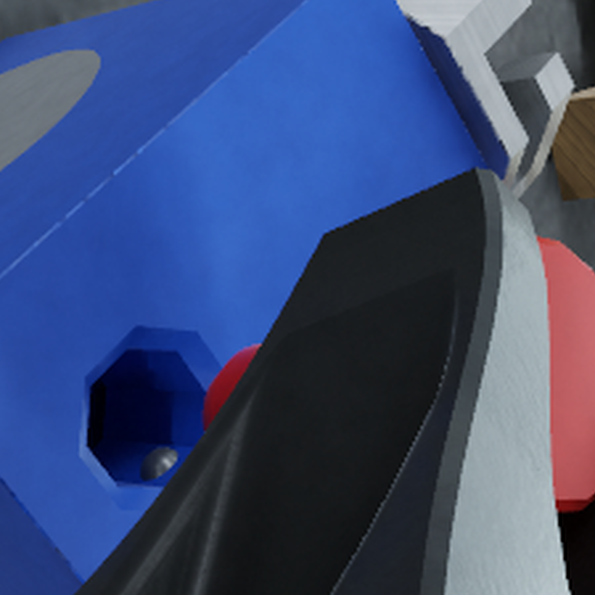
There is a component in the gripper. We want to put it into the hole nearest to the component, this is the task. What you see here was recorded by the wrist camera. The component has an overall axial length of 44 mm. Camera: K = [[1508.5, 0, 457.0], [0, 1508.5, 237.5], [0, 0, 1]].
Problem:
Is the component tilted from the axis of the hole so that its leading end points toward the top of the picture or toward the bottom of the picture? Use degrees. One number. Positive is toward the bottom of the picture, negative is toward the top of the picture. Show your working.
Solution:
Leading end at (242, 420)
30 mm back along its center line: (448, 388)
If it were straight, that would be at (431, 430)
The difference has a component of 43.5 px toward the top of the picture
At about 10.16 px/mm, that's 43.5 / 10.16 = 4.3 mm
Its back end leans asin(4.3 / 30) = 8° that way, so its leading end points toward the bottom of the picture
Answer: 8
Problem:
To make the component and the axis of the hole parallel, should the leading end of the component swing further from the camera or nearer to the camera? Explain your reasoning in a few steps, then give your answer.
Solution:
If it were straight, the component would be seen about 38° from end-on
It's seen about 43° from end-on
Its back end leans 43 - 38 = 5° further from the camera, so its leading end points nearer to the camera
Answer: further
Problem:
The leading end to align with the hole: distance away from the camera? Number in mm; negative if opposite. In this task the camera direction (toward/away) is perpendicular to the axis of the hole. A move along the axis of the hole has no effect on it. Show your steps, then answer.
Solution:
Leading end at (242, 420), hole at (160, 418)
Gap along the axis ≈ 19.1 mm
Pushed straight in, it lands at (144, 414)
Its miss has a component of 15.8 px nearer to the camera
Scale that way ≈ 6.91 px/mm
Offset = 15.8 / 6.91 = 2.3 mm
Answer: 2.3
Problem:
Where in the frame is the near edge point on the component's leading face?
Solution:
(196, 416)
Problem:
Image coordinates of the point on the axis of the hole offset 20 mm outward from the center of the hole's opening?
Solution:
(263, 424)
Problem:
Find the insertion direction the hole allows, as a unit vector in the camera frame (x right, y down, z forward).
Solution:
[-0.72, 0.05, 0.69]
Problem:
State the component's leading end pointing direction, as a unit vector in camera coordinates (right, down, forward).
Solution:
[-0.77, 0.18, 0.61]
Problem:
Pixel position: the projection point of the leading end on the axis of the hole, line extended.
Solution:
(258, 424)
